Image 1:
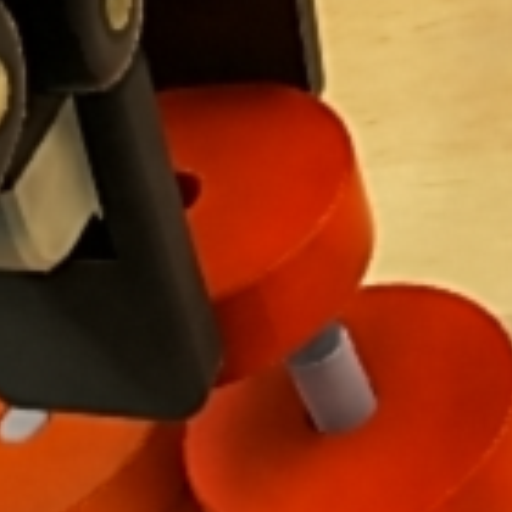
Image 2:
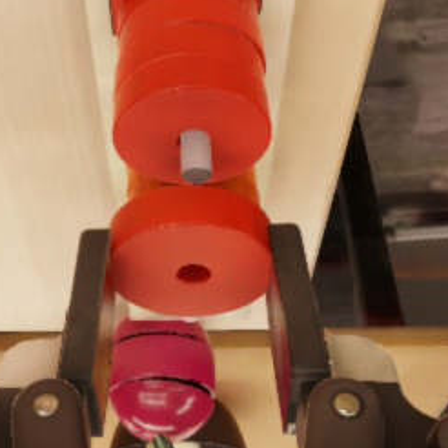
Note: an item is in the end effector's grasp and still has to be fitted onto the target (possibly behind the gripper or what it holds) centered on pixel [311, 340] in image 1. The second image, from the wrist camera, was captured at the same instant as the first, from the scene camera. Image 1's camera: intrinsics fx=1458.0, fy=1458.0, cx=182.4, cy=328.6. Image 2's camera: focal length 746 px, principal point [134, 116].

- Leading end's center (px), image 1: [196, 269]
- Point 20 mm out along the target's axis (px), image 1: [241, 189]
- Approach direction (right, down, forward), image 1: [0.38, 0.70, 0.60]
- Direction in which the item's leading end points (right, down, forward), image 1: [0.30, 0.71, 0.63]
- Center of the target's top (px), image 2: [196, 176]
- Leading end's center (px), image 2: [189, 235]
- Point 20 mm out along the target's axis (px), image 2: [200, 256]
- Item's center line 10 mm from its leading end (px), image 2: [190, 273]
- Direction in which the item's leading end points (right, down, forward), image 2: [0.04, -0.72, 0.70]
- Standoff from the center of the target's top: 9 mm
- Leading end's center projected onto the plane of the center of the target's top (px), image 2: [188, 201]
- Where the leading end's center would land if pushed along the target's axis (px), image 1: [229, 333]
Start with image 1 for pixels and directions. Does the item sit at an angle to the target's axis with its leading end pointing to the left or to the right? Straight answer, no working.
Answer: Left
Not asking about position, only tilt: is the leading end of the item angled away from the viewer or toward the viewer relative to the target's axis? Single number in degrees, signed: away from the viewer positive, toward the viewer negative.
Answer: 2
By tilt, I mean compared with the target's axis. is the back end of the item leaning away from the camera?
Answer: no
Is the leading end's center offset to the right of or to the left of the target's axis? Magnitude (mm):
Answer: 7 mm left
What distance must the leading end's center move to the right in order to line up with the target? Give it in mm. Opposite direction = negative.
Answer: 7
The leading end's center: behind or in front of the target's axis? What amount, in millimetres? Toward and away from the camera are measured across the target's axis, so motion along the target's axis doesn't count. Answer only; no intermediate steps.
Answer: 7 mm behind
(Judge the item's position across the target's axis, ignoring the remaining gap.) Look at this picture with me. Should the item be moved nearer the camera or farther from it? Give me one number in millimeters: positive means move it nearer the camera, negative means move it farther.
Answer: +7 mm
